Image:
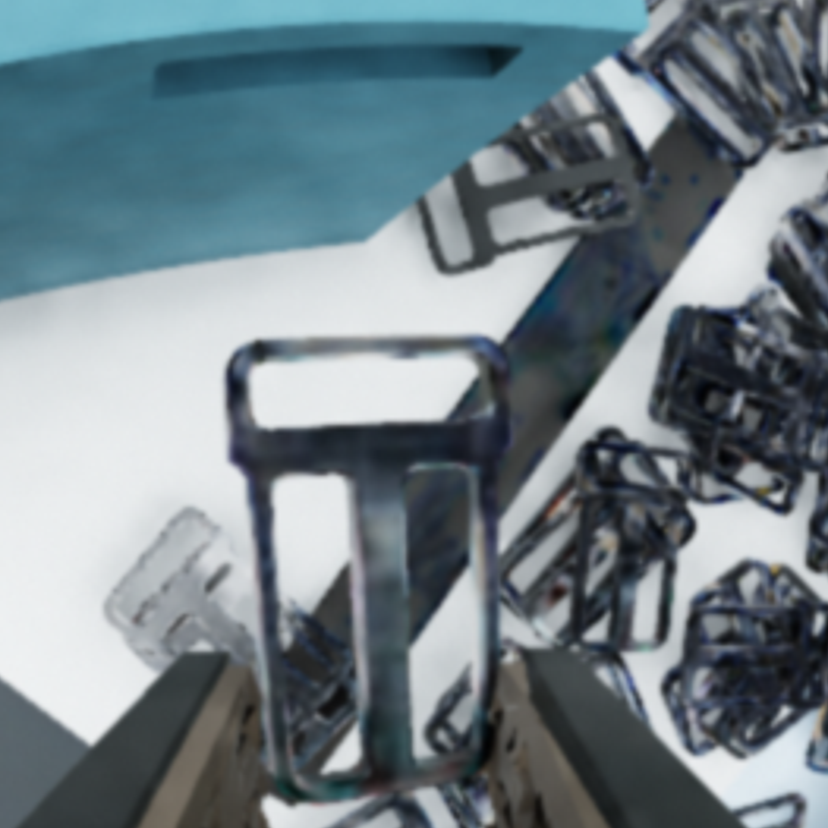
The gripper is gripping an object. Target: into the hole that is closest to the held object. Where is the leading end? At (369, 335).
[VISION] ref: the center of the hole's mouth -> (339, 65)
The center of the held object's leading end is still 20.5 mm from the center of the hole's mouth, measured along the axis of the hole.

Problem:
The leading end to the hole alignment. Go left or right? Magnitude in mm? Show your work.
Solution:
Leading end at (369, 335), hole at (339, 65)
Gap along the axis ≈ 20.5 mm
Pushed straight in, it lands at (330, 81)
Its miss has a component of 10.9 px left
Scale that way ≈ 13.72 px/mm
Offset = 10.9 / 13.72 = 0.8 mm
Answer: Right, 0.8 mm
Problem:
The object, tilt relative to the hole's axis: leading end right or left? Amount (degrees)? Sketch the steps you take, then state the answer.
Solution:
Leading end at (369, 335)
30 mm back along its center line: (388, 721)
If it were straight, that would be at (424, 717)
The difference has a component of 36.6 px left
At about 12.52 px/mm, that's 36.6 / 12.52 = 2.9 mm
Its rear end leans asin(2.9 / 30) = 6° that way, so its leading end points right
Answer: Right, 6 deg
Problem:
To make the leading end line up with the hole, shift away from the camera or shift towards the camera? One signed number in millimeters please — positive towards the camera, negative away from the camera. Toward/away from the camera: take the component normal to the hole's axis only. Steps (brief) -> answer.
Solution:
Leading end at (369, 335), hole at (339, 65)
Gap along the axis ≈ 20.5 mm
Pushed straight in, it lands at (330, 81)
Its miss has a component of 14.6 px away from the camera
Scale that way ≈ 4.55 px/mm
Offset = 14.6 / 4.55 = 3.2 mm
Answer: +3.2
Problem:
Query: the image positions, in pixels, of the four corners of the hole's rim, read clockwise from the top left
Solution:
(154, 63), (528, 46), (492, 78), (151, 100)
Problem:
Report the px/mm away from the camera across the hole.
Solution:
4.7
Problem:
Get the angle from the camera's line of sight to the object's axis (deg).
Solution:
85 deg
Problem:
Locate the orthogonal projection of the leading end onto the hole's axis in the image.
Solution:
(379, 331)
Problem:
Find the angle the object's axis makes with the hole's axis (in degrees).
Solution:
6 deg
